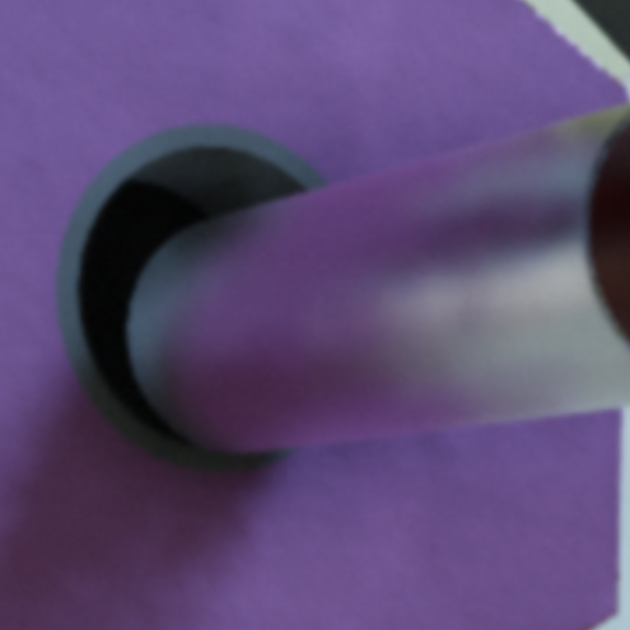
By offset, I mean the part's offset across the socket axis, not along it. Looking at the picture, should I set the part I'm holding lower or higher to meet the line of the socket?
higher

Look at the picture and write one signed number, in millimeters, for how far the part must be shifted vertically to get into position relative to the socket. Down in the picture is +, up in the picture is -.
-2.0 mm
